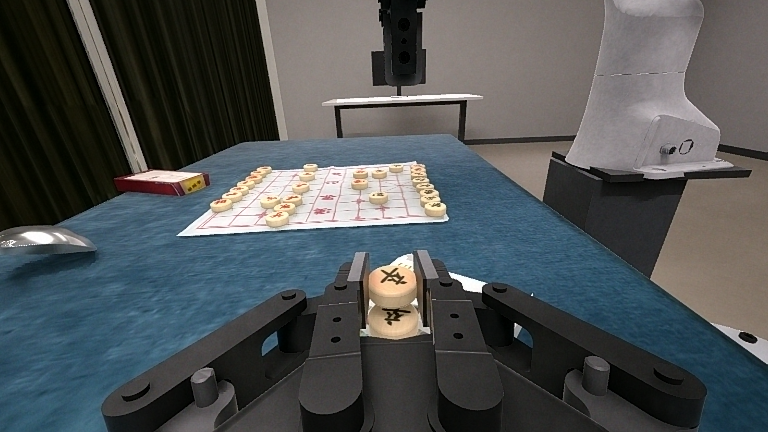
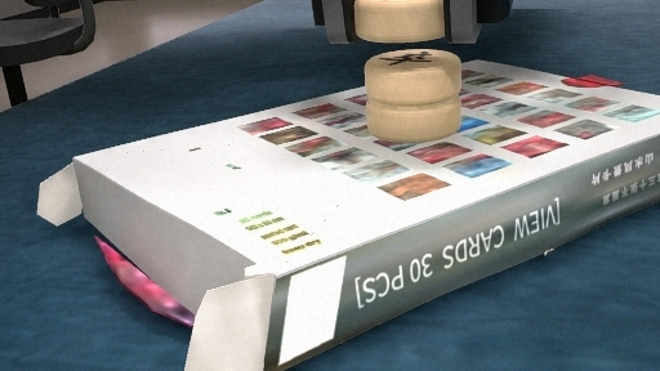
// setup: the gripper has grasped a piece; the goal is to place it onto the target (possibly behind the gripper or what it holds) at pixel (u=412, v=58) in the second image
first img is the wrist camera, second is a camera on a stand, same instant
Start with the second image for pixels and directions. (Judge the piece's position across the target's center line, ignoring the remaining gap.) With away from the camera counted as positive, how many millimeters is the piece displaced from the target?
-6 mm
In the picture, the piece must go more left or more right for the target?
More right
